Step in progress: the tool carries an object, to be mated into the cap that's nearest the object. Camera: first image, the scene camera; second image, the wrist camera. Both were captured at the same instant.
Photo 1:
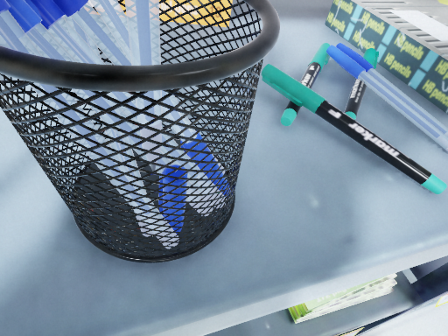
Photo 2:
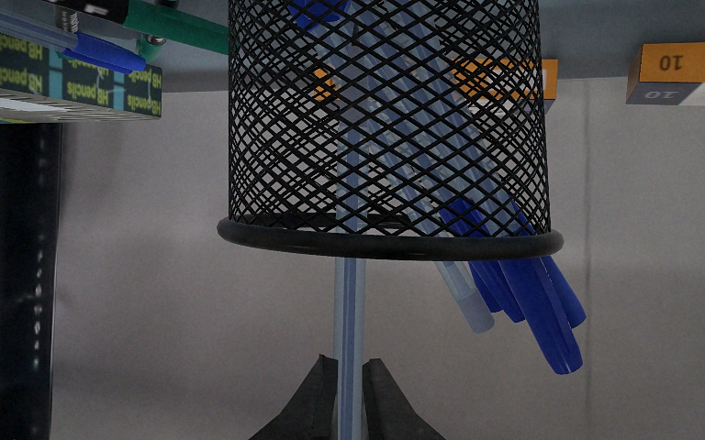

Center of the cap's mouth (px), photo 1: [175, 173]
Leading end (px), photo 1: [153, 172]
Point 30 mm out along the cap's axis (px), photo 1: [177, 107]
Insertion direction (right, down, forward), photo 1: [-0.14, 0.68, 0.72]
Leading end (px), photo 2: [356, 21]
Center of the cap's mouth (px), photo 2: [324, 17]
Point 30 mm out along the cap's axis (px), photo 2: [320, 143]
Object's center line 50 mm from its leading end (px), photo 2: [351, 232]
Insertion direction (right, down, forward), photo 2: [0.04, -1.00, -0.06]
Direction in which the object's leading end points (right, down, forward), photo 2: [0.03, -1.00, -0.06]
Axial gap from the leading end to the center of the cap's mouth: 1.2 mm
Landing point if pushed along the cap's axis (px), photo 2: [356, 16]
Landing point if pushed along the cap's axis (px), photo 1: [153, 174]
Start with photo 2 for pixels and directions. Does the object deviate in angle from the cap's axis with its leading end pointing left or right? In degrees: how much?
Left, 1 deg
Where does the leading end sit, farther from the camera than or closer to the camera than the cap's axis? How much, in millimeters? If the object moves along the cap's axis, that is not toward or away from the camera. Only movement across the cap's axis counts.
Closer, 2.2 mm
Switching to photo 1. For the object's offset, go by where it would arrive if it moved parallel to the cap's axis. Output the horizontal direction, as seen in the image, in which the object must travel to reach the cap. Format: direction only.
right
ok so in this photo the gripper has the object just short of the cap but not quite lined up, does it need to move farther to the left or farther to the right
farther to the right
